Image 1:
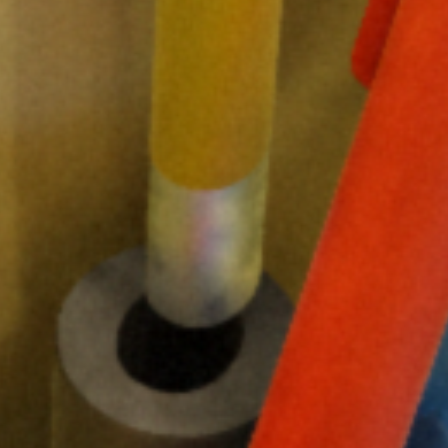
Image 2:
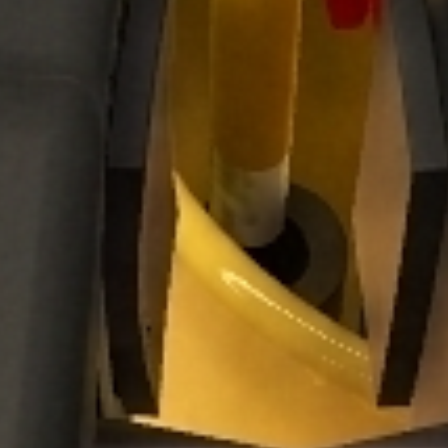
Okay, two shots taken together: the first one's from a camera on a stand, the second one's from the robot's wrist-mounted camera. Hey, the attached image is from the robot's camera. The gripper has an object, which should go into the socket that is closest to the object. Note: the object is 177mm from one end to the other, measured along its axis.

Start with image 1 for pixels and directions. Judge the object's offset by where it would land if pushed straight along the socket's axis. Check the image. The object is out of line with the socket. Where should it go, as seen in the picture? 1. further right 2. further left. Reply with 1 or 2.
2
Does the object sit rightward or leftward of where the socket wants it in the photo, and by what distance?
Rightward, 1.1 mm
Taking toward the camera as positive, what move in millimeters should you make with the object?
3.6 mm
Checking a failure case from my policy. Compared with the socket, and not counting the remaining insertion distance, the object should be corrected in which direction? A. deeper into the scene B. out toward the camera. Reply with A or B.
B
